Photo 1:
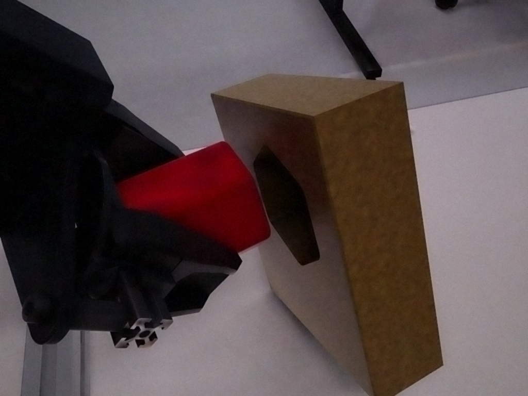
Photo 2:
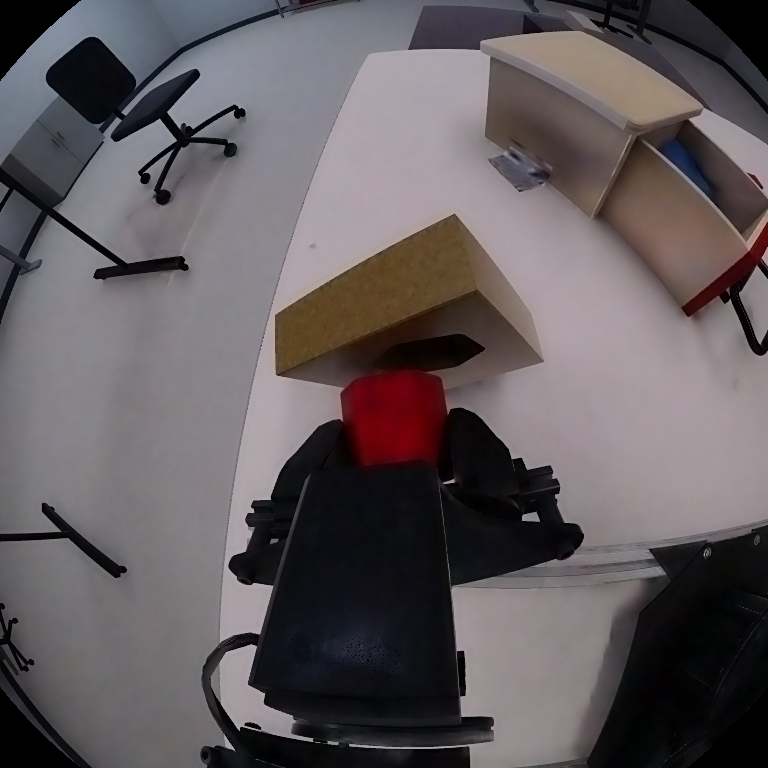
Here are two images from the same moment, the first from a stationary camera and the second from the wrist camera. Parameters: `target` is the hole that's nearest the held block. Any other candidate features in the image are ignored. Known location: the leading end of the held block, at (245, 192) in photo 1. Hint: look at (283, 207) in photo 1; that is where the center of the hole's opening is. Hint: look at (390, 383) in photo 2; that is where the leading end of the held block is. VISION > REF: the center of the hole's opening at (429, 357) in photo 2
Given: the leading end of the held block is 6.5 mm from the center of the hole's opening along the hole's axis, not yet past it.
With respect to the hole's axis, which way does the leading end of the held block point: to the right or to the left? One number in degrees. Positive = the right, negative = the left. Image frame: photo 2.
0

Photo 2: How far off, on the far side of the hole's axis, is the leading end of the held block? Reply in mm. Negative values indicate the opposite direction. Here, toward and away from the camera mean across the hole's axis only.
+6.3

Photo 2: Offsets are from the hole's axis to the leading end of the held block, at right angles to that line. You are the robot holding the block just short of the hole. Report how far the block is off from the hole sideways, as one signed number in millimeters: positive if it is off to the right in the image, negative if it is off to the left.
-17.1 mm

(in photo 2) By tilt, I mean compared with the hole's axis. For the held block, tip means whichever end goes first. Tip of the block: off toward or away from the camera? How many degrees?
Toward, 2°
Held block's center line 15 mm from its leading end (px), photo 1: (208, 209)
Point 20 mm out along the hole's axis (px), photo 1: (231, 230)
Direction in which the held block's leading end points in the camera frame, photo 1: [0.88, -0.40, 0.26]
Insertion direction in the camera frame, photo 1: [0.88, -0.38, 0.28]
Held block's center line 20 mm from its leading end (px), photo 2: (396, 431)
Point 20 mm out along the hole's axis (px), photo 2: (437, 406)
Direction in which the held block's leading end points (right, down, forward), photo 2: [-0.13, -0.97, 0.22]
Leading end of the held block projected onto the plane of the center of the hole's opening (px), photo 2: (388, 368)
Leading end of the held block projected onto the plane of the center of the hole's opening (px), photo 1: (261, 186)
